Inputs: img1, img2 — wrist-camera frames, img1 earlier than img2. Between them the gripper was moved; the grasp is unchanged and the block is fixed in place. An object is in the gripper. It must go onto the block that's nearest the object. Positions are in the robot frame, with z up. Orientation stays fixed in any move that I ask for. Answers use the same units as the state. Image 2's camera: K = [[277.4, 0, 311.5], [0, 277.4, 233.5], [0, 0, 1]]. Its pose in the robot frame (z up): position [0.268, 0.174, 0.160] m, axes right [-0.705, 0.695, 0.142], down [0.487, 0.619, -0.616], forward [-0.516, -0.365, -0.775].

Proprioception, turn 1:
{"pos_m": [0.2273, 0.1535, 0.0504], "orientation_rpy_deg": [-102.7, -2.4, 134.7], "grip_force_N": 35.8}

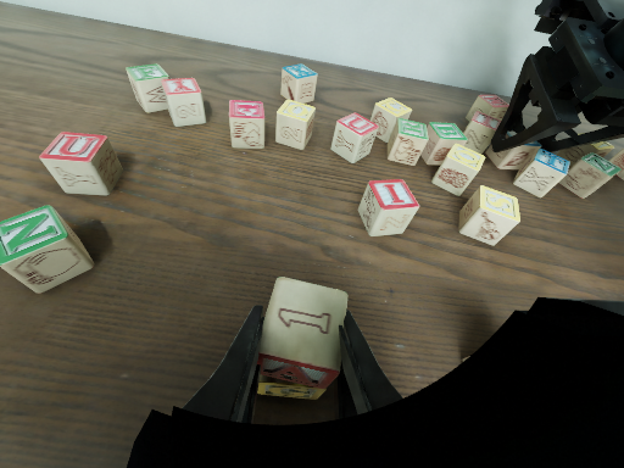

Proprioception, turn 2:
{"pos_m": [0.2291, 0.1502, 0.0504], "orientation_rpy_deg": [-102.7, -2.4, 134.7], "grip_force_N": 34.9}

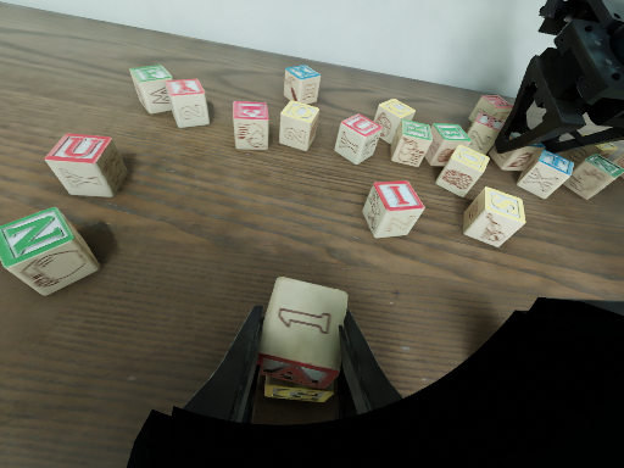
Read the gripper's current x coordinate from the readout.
0.2291 m
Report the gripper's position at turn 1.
[0.2273, 0.1535, 0.0504]
